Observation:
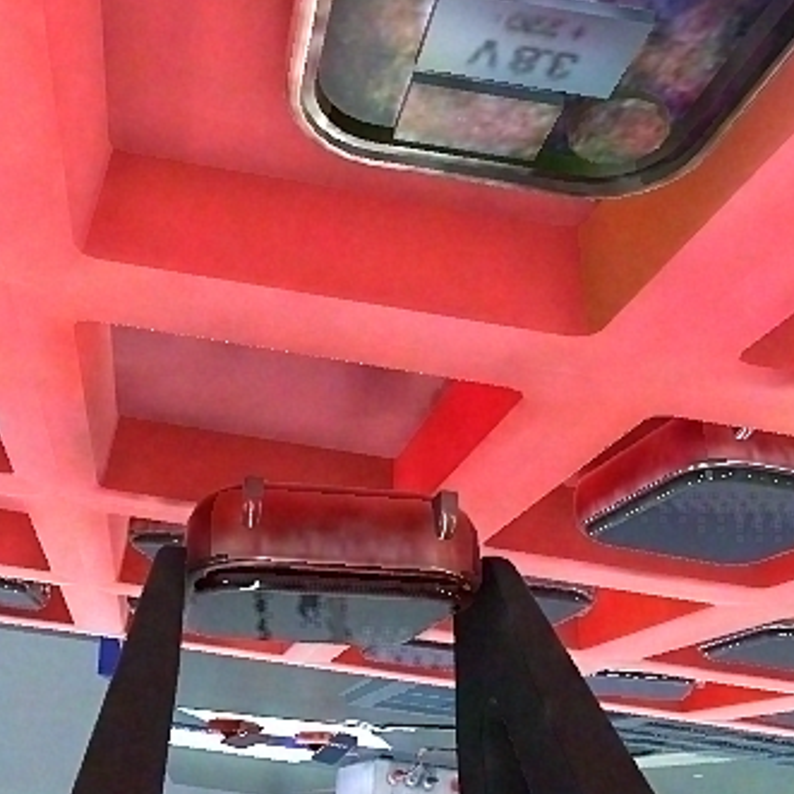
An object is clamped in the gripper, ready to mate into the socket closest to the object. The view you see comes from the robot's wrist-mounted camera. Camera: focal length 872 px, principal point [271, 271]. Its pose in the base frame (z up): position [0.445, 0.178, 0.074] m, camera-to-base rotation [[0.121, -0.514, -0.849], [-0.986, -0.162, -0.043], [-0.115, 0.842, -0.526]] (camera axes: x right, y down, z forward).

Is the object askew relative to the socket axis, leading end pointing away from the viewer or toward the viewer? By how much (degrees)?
Away, 1°

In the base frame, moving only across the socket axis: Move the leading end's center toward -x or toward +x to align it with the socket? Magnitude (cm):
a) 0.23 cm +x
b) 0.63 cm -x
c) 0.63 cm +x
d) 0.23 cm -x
b

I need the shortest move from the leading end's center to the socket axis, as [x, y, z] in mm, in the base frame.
[-6.3, 6.8, 0.0]

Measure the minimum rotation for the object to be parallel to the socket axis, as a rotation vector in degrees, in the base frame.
[-5, -1, 0]

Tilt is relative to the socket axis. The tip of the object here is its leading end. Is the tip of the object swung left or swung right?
It's swung left.

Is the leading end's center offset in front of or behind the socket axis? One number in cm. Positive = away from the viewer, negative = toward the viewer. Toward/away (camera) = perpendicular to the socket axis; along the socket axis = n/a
-0.55

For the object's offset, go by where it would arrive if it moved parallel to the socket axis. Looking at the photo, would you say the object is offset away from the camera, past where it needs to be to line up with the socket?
No

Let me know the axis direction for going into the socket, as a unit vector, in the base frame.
[0.00, 0.00, -1.00]

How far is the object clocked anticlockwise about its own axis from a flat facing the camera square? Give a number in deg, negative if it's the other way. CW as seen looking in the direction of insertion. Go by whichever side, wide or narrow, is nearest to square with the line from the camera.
-10

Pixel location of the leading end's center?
[314, 522]

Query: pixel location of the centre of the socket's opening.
[269, 451]

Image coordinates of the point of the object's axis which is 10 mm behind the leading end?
[313, 597]

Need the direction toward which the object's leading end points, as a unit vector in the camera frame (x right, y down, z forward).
[0.03, -0.84, 0.54]

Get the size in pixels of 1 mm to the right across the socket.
6.6

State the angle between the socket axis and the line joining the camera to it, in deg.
70°

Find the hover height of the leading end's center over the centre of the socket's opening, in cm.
1.14 cm

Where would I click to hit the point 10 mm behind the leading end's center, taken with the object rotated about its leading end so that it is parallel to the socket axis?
[307, 597]

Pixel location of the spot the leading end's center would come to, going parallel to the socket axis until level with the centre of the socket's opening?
[321, 444]
